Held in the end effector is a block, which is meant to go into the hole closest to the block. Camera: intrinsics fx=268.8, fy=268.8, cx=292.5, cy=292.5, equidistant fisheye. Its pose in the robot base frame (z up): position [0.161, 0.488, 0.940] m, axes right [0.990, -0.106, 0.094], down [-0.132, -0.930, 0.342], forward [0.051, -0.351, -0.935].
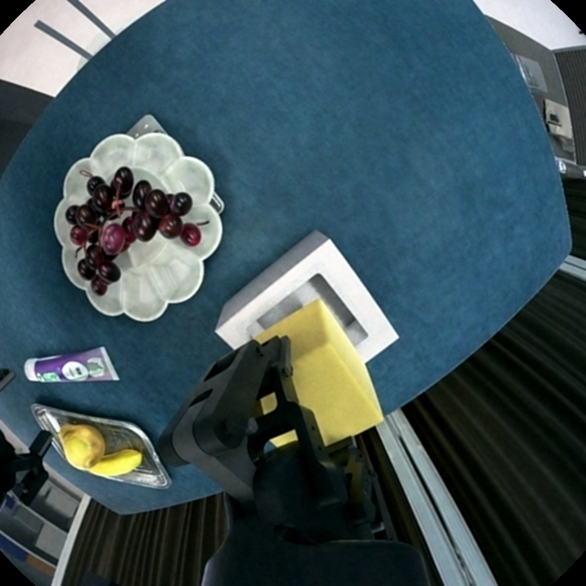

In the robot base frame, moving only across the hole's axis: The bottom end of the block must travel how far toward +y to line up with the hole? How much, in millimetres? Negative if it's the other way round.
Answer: 12.0
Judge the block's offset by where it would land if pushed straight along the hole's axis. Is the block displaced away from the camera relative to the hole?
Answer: Yes
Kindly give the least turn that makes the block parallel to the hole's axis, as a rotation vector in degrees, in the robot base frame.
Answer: [3, 7, 0]
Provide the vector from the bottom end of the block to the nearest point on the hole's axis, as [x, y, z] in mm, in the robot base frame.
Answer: [5.8, 12.0, 0.0]
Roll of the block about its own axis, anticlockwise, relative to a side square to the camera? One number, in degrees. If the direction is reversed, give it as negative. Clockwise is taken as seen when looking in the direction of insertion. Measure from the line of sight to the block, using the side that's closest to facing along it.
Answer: 33
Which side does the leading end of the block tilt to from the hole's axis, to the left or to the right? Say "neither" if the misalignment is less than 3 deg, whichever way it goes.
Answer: right
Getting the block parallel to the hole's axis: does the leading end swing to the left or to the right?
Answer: left
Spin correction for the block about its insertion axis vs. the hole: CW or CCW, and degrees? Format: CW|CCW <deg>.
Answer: CCW 4
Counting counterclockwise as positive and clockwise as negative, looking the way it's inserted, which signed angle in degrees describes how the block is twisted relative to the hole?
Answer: -4°
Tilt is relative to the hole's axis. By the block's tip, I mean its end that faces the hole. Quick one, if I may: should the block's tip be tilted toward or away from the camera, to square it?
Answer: Toward
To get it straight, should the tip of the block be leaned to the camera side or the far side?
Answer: Lean it 4° to the camera side.
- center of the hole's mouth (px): (309,333)
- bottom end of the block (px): (305,353)
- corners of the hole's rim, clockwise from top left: (244,329), (318,270), (369,336), (301,384)
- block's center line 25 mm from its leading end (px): (306,371)
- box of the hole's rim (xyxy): [244, 270, 369, 384]
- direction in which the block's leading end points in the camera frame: [0.03, -0.31, 0.95]
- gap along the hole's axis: 10.4 mm
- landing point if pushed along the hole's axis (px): (304,346)
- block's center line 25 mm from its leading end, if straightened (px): (310,371)
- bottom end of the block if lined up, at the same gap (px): (311,339)
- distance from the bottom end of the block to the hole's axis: 13.3 mm
